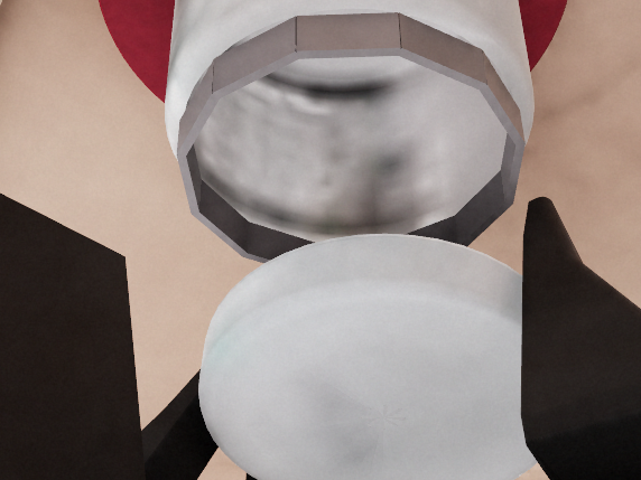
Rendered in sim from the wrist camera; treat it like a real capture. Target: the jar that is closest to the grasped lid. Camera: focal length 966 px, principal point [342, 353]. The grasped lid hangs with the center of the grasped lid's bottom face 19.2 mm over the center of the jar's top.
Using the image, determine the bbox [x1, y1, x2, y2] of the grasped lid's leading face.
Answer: [204, 234, 565, 466]

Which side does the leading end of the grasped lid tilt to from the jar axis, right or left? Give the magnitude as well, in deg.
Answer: 3 deg right

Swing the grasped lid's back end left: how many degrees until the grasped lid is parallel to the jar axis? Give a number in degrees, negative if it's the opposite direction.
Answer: -3

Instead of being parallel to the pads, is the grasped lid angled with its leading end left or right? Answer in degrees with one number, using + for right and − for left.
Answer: 0

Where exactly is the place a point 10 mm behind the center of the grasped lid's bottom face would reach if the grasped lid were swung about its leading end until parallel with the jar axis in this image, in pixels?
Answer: [386, 418]

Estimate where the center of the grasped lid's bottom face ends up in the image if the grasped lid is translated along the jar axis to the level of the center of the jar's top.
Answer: [378, 274]

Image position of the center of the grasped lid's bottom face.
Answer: [383, 366]

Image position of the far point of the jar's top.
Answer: [357, 278]

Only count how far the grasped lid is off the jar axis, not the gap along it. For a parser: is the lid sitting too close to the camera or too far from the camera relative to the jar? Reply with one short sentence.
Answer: It is too far from the camera.

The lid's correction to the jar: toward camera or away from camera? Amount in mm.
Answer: Toward camera, 26 mm.

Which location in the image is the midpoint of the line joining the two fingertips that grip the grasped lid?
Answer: [399, 285]

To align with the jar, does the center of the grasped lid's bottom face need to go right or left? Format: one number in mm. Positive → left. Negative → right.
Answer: +4

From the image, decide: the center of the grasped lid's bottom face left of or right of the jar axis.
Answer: right

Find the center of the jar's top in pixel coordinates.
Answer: [351, 179]

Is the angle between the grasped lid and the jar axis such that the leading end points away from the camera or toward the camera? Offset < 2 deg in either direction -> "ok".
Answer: away

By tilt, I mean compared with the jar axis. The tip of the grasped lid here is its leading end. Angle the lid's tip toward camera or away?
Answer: toward
